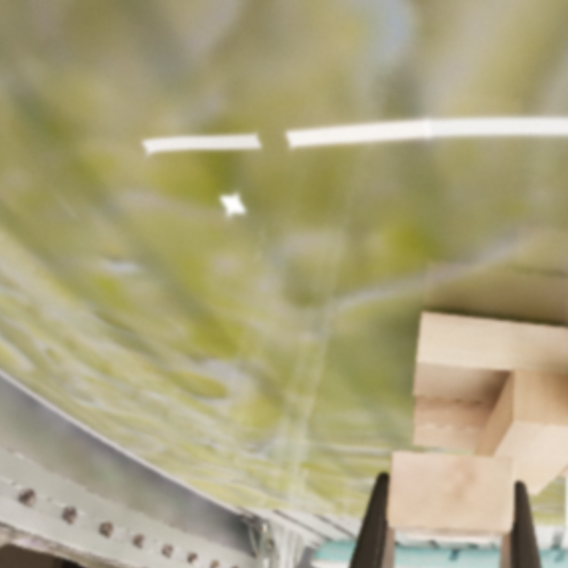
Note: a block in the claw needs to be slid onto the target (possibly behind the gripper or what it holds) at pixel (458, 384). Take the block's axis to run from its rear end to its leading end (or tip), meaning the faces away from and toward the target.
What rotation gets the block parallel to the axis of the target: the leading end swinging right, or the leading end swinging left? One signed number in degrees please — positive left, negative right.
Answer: -0.5
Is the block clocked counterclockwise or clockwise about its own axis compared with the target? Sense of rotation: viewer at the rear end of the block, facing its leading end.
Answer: counterclockwise
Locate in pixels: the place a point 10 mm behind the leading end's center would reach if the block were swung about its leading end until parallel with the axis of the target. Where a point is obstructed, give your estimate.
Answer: (449, 517)
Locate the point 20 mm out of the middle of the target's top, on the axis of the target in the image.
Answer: (453, 454)
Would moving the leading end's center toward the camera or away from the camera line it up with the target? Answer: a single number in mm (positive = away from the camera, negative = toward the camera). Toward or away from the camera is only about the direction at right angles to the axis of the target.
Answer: 0.5
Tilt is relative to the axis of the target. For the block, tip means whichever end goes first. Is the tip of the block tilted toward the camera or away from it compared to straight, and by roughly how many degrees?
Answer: Toward the camera, 6.2°
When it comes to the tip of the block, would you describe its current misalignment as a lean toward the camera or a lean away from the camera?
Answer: Toward
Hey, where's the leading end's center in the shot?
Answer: (452, 479)
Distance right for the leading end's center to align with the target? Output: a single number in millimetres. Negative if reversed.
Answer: 0.0
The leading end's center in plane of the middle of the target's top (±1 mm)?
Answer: no
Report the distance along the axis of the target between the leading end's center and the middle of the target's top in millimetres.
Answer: 26.9 mm
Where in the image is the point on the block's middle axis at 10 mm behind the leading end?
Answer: (449, 518)
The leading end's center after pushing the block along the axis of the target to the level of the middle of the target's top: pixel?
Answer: (458, 383)
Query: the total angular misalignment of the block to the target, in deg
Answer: 6.2
